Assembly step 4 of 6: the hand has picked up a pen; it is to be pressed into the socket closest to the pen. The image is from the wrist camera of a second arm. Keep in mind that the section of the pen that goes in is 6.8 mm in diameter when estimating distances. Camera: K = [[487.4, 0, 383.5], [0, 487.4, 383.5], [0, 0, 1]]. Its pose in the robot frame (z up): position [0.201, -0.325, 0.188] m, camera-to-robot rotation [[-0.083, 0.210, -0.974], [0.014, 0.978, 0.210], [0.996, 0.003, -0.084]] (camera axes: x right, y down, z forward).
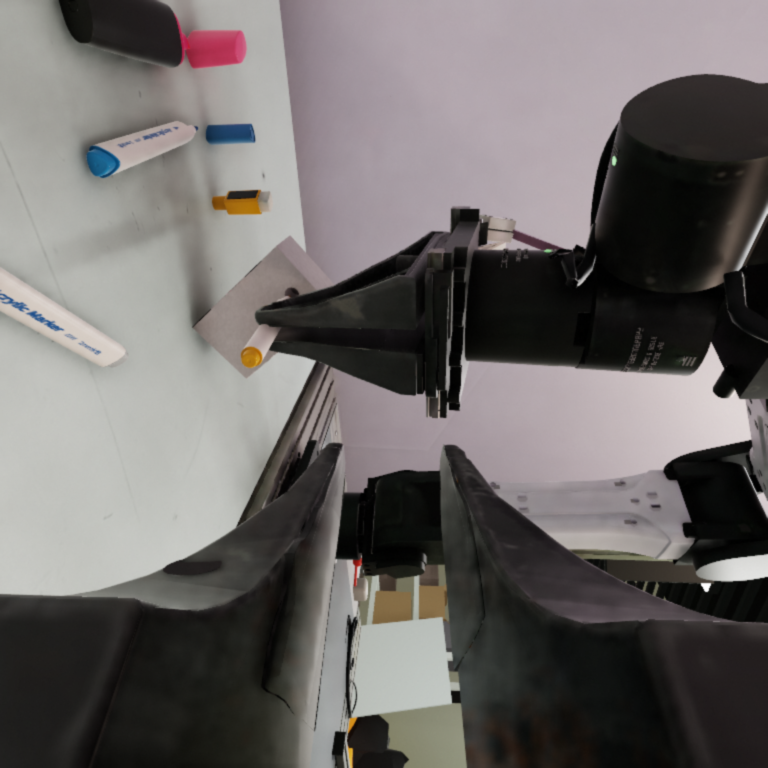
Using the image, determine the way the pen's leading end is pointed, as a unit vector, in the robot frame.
[-0.96, -0.27, -0.06]
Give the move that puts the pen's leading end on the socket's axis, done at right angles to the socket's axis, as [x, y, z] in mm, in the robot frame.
[-0.5, 1.8, -1.2]
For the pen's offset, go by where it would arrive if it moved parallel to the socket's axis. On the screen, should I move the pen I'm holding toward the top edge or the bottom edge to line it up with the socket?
bottom
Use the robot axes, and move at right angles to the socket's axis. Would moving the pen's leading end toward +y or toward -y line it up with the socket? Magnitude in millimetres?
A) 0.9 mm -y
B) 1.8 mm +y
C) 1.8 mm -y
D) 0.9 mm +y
B
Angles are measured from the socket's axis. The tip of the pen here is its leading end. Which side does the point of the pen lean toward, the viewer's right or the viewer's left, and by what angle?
The viewer's left, 3°
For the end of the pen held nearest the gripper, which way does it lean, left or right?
right
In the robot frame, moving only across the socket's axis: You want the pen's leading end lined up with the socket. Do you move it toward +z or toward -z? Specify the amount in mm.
-z, 1.2 mm
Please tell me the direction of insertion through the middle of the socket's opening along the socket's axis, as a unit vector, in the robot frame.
[-0.96, -0.26, 0.00]
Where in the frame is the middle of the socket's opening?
[291, 294]
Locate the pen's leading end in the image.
[289, 296]
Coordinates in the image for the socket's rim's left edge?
[284, 294]
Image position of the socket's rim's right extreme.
[299, 294]
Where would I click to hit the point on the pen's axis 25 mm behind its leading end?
[280, 311]
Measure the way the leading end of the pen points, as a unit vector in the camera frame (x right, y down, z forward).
[0.02, -0.46, 0.89]
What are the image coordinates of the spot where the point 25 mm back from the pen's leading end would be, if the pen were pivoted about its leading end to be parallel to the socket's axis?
[277, 311]
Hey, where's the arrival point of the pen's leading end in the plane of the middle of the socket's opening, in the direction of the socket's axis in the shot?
[293, 291]
